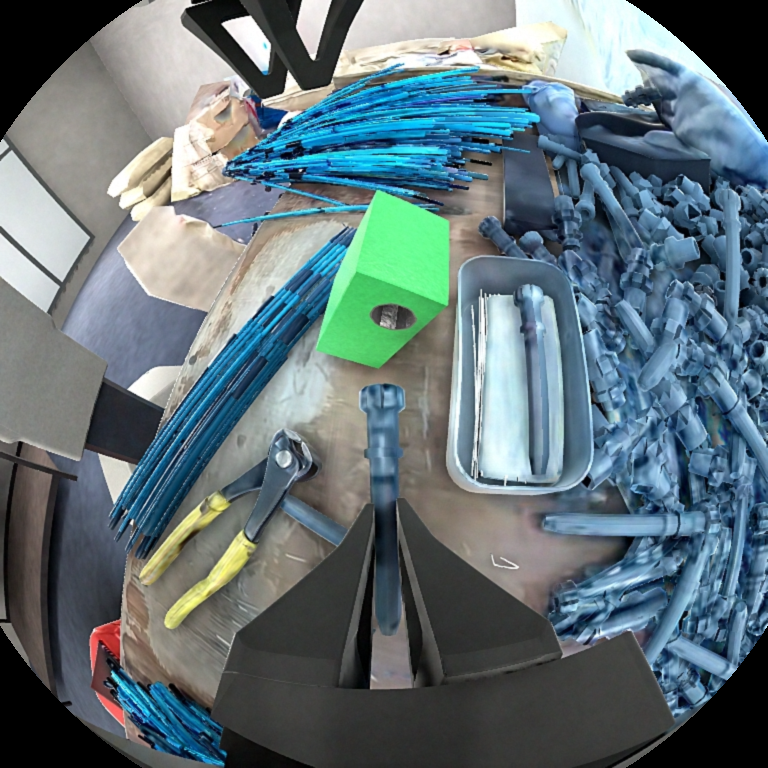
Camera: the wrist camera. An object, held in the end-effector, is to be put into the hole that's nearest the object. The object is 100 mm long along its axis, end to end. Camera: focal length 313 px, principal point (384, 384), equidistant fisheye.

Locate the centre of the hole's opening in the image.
(393, 317)

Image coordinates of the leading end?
(381, 388)

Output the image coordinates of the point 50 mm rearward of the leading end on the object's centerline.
(385, 517)

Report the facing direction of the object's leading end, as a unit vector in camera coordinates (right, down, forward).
[-0.03, -0.96, 0.28]

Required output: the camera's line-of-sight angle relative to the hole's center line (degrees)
56°

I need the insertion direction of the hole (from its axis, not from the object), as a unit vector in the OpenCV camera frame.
[0.13, -0.92, 0.37]

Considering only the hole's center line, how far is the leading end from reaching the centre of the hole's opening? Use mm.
31.0 mm

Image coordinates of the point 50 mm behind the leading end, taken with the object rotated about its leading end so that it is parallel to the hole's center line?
(363, 517)

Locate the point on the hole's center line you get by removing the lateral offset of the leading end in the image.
(383, 384)

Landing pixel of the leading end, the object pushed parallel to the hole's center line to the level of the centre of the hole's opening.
(391, 322)

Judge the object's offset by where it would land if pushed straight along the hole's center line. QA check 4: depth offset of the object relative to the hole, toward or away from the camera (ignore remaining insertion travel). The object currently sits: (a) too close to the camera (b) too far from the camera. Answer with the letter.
b

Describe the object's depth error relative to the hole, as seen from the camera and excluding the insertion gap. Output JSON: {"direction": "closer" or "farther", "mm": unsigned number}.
{"direction": "farther", "mm": 4.0}

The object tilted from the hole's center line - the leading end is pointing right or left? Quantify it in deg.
left, 9°

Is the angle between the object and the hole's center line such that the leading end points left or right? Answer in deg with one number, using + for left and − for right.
9
